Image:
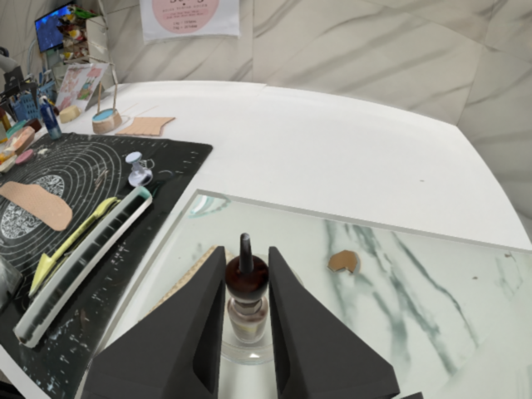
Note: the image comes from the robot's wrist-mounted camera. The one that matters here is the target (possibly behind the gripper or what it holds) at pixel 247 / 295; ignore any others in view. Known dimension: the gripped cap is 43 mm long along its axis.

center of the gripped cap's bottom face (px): (247, 285)
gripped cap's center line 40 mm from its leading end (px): (244, 239)
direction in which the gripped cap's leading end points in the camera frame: [-0.04, 0.70, 0.71]
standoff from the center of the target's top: 17.1 mm
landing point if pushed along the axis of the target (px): (248, 298)
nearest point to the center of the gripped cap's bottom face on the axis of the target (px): (246, 282)
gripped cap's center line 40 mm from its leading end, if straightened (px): (244, 238)
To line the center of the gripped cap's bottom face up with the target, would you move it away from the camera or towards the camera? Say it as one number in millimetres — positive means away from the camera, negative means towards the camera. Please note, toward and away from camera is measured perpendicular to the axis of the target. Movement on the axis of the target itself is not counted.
1.6
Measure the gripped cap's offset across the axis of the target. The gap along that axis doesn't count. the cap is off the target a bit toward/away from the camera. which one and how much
toward, 1.6 mm
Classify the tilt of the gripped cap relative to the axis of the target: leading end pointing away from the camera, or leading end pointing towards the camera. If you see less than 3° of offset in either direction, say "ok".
ok
